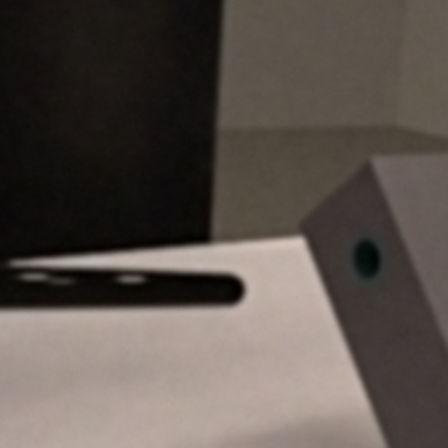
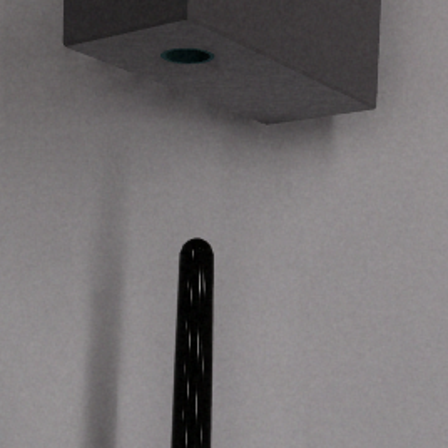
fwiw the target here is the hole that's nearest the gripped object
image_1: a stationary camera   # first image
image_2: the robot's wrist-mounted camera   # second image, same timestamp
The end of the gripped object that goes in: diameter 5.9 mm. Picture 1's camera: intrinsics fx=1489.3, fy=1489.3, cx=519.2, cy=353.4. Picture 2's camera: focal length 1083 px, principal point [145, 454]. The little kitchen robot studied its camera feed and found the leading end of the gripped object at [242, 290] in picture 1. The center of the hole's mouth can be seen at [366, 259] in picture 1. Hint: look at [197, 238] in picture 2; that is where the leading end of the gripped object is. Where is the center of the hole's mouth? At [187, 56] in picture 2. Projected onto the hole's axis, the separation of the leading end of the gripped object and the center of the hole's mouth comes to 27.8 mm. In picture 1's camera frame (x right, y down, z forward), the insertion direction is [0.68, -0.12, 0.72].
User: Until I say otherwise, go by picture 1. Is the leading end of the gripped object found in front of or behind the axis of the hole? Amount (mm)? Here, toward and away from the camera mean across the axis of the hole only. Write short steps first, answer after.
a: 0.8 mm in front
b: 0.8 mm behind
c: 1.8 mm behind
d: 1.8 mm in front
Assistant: Picture 1: leading end at [242, 290], hole at [366, 259]
Picture 2: leading end at [197, 238], hole at [187, 56]
Let g be the gap along the axis, d the offset away from picture 1's camera, and s the offset downward in picture 1
s ≈ 2.8 mm
In picture 1 it looks 19.7 mm out along the axis: 0.75 g + 0.66 d = 19.7
In picture 2 it looks 2.4 mm across the axis (right is positive): -0.97 d + 0.23 s = 2.4
Solving: g = 27.9 mm, d = -1.8 mm
Answer: d
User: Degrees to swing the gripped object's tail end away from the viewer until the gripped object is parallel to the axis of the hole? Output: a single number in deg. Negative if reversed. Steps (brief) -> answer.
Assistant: Leading end at [242, 290]
30 mm back along its center line: [72, 288]
If it were straight, that would be at [71, 309]
The difference has a component of 3.1 px toward the viewer
At about 3.69 px/mm, that's 3.1 / 3.69 = 0.8 mm
Its tail end leans asin(0.8 / 30) = 2° that way, so its leading end points away from the viewer
Answer: 2
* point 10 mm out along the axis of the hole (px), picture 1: [321, 264]
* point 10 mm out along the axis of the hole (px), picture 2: [185, 121]
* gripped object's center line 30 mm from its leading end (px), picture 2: [192, 425]
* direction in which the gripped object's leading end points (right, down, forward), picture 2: [0.03, -1.00, 0.04]
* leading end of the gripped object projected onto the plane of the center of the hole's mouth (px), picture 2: [202, 61]
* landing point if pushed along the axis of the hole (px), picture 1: [375, 275]
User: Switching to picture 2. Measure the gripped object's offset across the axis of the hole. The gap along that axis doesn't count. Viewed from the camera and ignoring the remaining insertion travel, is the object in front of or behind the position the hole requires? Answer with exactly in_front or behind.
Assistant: behind
